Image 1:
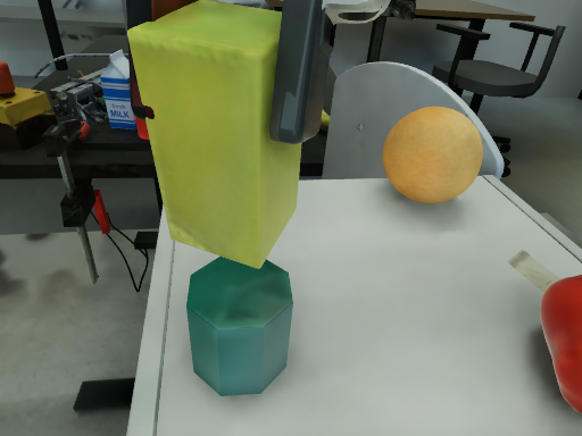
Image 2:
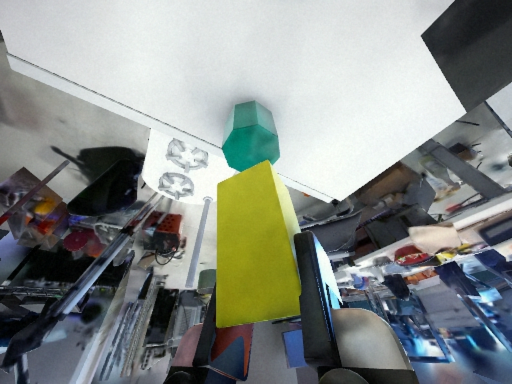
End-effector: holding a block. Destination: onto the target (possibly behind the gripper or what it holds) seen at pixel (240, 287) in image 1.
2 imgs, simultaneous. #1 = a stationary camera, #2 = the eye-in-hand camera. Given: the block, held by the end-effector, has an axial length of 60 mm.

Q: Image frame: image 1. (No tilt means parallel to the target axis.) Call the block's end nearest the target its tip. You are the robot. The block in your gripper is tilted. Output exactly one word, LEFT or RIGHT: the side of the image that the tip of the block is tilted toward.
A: RIGHT
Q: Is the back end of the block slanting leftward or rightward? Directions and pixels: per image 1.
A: It slants leftward.
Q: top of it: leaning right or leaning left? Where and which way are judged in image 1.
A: left
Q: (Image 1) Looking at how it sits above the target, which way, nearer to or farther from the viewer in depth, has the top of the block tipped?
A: Toward the viewer
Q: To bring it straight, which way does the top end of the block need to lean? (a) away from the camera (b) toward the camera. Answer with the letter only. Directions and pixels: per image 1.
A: a
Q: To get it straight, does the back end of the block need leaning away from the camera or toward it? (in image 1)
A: Away from the camera
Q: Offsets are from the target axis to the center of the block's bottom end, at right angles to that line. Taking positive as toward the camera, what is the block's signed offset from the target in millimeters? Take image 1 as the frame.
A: +1.4 mm
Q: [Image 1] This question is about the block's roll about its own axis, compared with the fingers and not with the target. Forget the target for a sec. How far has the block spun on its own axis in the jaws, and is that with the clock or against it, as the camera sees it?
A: 5.0 degrees with the clock
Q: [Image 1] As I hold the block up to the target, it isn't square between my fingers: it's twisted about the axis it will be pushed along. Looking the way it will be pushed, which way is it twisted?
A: Clockwise
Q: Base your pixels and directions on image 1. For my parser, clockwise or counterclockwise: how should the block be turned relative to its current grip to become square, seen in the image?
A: counterclockwise
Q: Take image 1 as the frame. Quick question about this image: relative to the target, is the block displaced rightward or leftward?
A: It's displaced leftward.
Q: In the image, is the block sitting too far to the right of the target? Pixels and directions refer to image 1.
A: No
